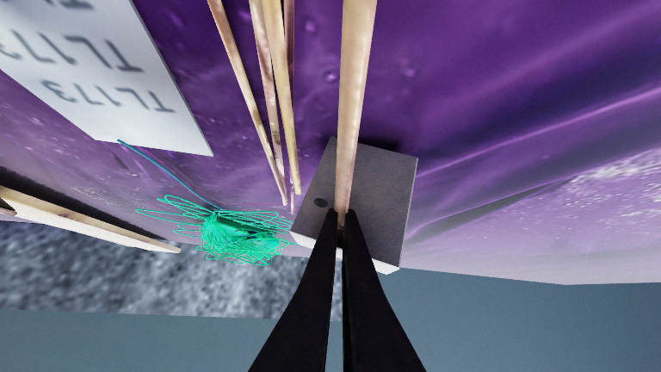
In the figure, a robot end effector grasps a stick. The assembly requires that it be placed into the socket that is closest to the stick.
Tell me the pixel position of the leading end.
(339, 226)

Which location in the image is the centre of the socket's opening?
(320, 202)

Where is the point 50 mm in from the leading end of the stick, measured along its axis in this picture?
(347, 141)

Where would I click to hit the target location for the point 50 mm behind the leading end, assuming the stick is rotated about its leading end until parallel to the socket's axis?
(345, 153)

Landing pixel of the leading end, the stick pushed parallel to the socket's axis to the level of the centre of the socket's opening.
(339, 226)

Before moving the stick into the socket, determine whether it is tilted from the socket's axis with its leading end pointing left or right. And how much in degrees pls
left, 0.8°

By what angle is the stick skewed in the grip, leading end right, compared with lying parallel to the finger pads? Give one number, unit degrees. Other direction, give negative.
+0.2

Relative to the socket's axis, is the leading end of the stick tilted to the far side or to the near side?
near side

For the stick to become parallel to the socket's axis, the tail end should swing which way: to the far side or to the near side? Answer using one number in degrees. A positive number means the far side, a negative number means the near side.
-3.6

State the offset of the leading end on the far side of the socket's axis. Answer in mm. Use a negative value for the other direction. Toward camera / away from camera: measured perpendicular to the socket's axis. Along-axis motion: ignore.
-11

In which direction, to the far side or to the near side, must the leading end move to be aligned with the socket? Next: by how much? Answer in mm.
far side, 11 mm
